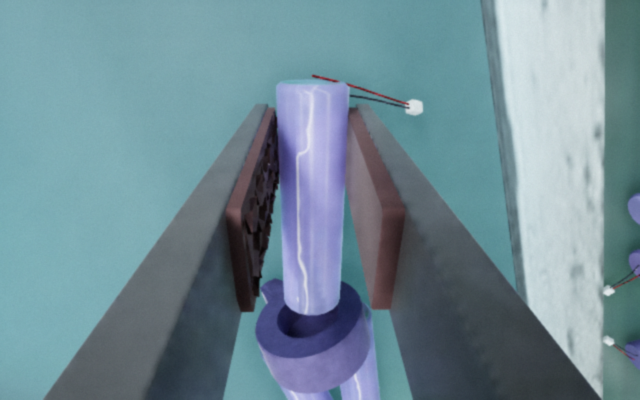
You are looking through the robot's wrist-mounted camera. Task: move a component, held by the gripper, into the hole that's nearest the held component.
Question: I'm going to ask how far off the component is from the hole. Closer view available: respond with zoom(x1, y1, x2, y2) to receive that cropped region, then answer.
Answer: zoom(100, 10, 490, 400)
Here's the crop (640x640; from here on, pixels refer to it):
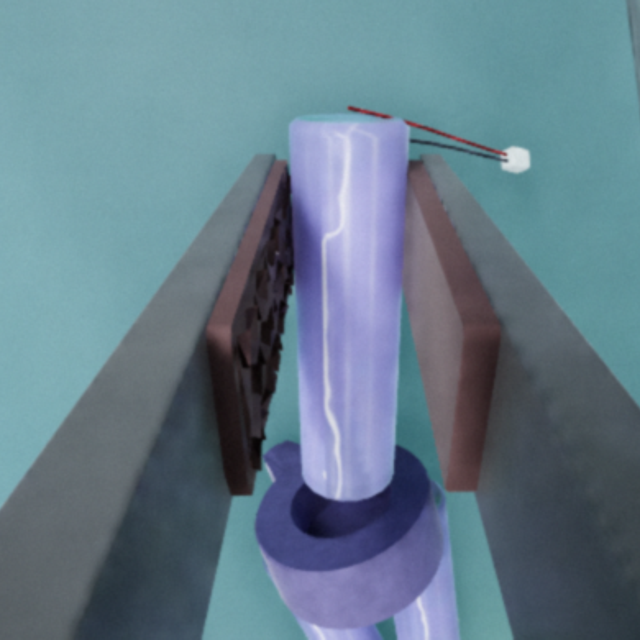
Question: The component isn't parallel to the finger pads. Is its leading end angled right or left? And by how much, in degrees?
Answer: Left, 1°
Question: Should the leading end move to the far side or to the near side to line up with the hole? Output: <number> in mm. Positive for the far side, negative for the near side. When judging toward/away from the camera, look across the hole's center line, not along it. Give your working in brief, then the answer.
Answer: Leading end at (347, 472), hole at (340, 496)
Gap along the axis ≈ 11.3 mm
Pushed straight in, it lands at (361, 514)
Its miss has a component of 24.3 px to the near side
Scale that way ≈ 3.24 px/mm
Offset = 24.3 / 3.24 = 7.5 mm
Answer: 7.5
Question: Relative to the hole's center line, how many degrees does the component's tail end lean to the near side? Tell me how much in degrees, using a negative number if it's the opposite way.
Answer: 4
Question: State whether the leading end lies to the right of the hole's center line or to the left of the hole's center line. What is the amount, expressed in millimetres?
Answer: Right, 2.9 mm
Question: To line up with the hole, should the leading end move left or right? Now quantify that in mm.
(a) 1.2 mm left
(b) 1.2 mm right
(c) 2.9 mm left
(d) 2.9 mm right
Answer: c
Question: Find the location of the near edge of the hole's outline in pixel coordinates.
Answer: (352, 533)
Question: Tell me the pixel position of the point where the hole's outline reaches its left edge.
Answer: (290, 515)
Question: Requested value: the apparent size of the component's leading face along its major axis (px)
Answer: 91 px
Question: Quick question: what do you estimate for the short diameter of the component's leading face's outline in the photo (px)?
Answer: 61 px
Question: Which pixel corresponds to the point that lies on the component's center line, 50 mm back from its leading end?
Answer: (349, 228)
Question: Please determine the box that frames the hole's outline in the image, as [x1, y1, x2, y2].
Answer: [290, 461, 391, 538]
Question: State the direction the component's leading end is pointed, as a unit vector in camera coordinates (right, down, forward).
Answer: [-0.02, 0.92, 0.40]
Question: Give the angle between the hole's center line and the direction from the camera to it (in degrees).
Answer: 50°
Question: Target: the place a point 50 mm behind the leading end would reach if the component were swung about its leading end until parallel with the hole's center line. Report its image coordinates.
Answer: (271, 237)
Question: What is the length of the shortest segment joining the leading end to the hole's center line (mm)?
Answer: 8.0 mm
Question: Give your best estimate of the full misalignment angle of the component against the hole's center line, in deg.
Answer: 15°
